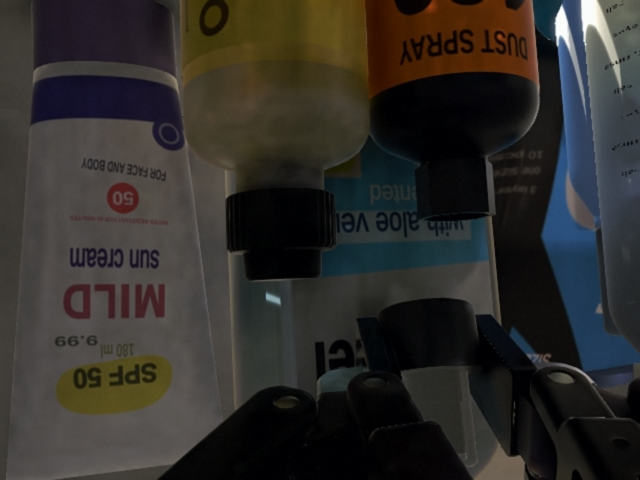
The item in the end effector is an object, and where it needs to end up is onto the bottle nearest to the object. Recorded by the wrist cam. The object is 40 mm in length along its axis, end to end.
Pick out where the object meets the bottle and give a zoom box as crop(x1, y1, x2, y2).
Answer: crop(320, 150, 610, 440)
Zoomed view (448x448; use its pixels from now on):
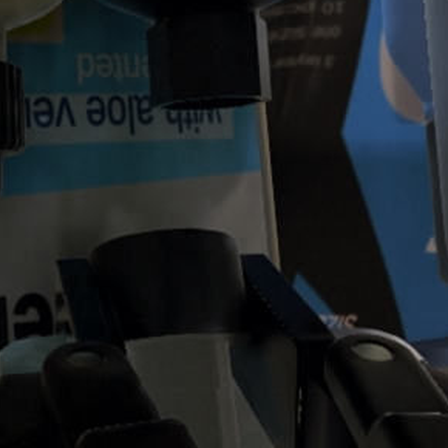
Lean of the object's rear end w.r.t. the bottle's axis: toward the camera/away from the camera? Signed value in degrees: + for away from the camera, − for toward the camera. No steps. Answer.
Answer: -16
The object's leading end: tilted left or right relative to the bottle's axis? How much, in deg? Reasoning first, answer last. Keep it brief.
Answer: Leading end at [161, 247]
20 mm back along its center line: [175, 363]
If it were straight, that would be at [168, 362]
The difference has a component of 8.0 px right
At about 5.94 px/mm, that's 8.0 / 5.94 = 1.3 mm
Its rear end leans asin(1.3 / 20) = 4° that way, so its leading end points left
Answer: left, 4 degrees
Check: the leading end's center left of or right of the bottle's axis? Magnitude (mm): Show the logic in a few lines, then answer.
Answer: Leading end at [161, 247], bottle at [211, 104]
Gap along the axis ≈ 24.7 mm
Pushed straight on, it lands at [152, 108]
Its miss has a component of 58.6 px left
Scale that way ≈ 5.75 px/mm
Offset = 58.6 / 5.75 = 10.2 mm
Answer: left, 10.2 mm
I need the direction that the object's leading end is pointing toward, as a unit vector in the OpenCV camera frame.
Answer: [-0.06, -0.93, 0.36]
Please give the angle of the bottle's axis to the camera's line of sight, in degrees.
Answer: 83 degrees
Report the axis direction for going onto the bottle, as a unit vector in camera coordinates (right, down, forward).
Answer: [-0.05, -0.99, 0.09]
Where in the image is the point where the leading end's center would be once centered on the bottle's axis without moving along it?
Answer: [220, 244]
